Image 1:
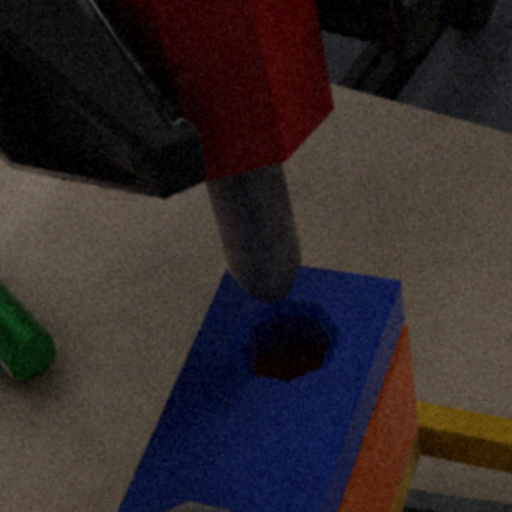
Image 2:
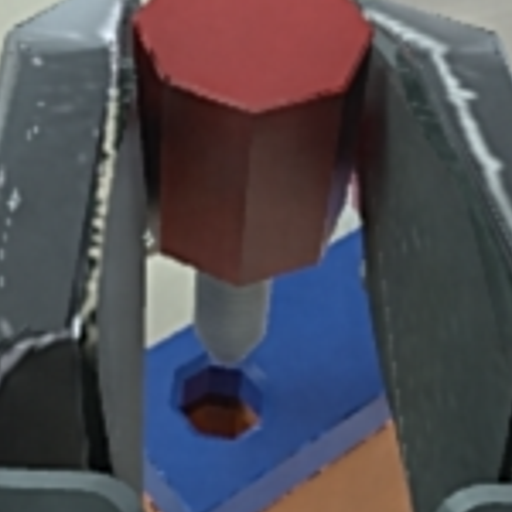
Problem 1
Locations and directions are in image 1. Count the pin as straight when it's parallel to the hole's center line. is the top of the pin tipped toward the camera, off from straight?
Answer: no

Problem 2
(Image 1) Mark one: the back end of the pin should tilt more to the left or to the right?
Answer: right
